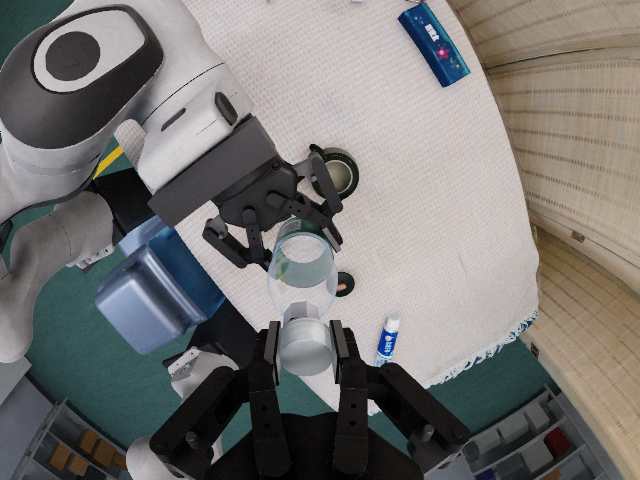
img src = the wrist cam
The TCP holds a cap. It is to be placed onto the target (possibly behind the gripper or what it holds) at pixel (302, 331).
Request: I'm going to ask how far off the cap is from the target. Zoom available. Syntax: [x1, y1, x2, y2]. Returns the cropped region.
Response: [270, 280, 370, 380]
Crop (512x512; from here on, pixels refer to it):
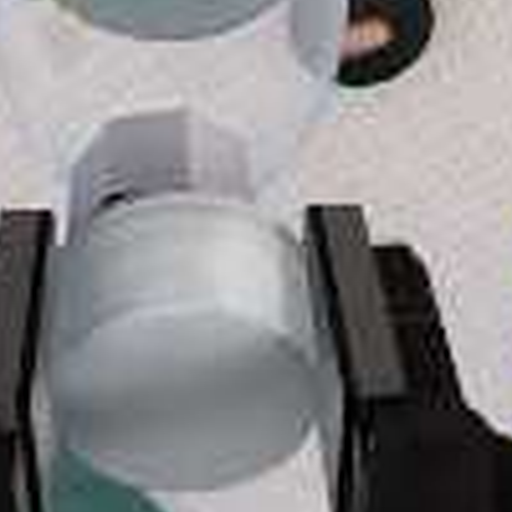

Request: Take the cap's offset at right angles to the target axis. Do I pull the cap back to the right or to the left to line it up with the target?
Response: left

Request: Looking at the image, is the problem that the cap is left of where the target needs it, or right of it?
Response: It's right of it.

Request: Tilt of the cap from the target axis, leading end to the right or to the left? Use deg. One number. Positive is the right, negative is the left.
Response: 0
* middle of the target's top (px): [166, 264]
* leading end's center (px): [181, 290]
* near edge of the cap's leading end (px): [180, 186]
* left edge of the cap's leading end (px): [47, 291]
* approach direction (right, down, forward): [-0.06, -0.36, 0.93]
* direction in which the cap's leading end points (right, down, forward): [-0.06, -0.37, 0.93]
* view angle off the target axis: 40 deg
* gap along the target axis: 6.5 mm
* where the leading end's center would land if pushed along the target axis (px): [180, 258]
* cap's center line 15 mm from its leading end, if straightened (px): [183, 371]
